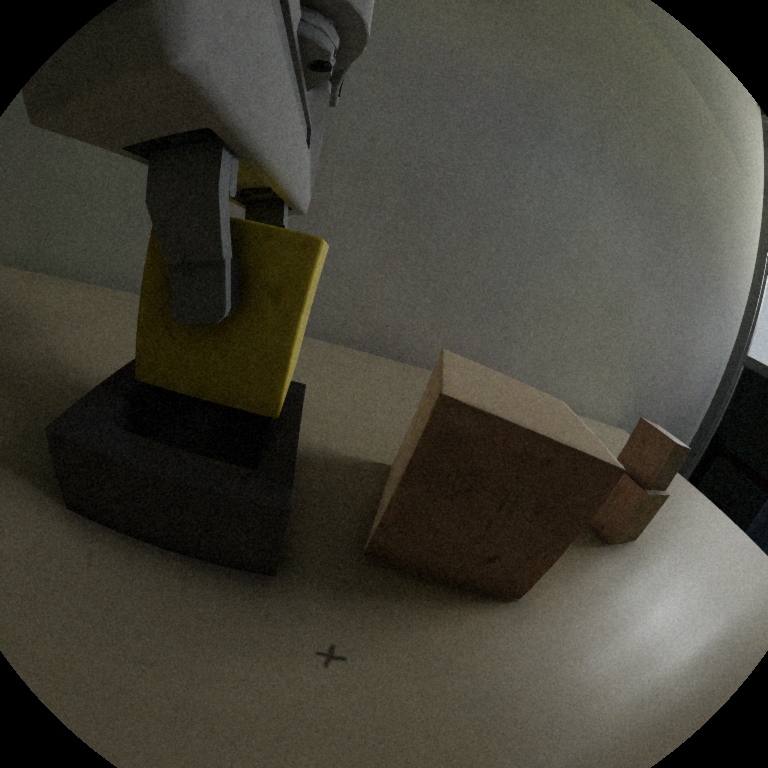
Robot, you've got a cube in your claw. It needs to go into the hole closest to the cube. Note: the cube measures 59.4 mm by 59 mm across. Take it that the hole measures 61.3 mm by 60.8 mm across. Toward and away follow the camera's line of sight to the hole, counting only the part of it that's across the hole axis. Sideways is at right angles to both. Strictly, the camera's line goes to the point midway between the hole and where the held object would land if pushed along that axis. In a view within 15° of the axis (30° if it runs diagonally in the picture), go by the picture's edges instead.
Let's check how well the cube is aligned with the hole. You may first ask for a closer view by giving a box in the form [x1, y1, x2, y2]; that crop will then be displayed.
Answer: [0, 100, 450, 550]
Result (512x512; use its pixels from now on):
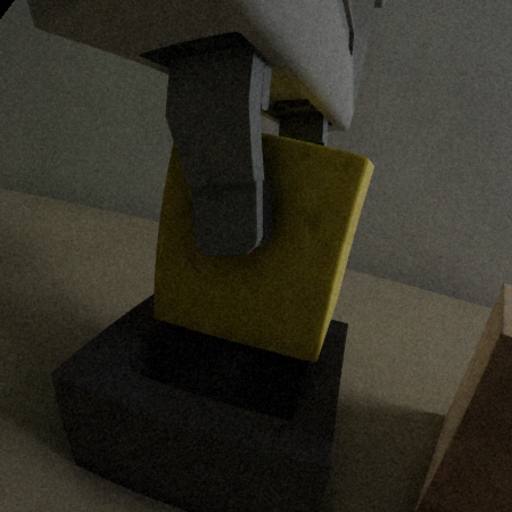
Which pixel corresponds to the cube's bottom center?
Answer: [256, 308]
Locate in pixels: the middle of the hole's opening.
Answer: [227, 346]
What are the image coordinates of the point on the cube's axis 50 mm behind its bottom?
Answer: [281, 178]
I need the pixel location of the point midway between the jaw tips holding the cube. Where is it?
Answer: [273, 232]
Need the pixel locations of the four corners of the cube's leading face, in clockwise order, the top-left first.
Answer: [152, 319], [219, 271], [337, 302], [316, 364]
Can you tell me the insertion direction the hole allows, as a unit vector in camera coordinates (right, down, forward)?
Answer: [-0.33, 0.88, 0.33]
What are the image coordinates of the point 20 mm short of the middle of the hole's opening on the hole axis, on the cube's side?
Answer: [233, 295]
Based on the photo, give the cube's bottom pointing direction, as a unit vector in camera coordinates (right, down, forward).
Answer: [-0.31, 0.89, 0.33]
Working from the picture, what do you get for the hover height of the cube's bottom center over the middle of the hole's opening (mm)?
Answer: 9.5 mm
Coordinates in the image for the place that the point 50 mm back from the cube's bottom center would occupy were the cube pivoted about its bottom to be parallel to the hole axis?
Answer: [284, 179]
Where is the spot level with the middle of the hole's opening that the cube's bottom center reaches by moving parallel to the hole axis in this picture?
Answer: [252, 330]
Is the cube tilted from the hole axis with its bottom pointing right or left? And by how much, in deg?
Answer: right, 1°
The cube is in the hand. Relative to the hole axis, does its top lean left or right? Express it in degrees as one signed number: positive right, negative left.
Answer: -1
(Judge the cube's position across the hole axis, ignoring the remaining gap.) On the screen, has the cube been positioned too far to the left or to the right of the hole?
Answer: It has been positioned too far to the right.
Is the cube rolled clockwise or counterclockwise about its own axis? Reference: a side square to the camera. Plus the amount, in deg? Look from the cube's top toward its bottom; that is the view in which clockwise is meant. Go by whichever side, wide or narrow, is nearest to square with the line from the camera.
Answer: clockwise, 15°
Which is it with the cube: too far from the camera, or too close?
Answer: Too far from the camera, 14.9 mm.
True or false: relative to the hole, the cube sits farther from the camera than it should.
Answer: True
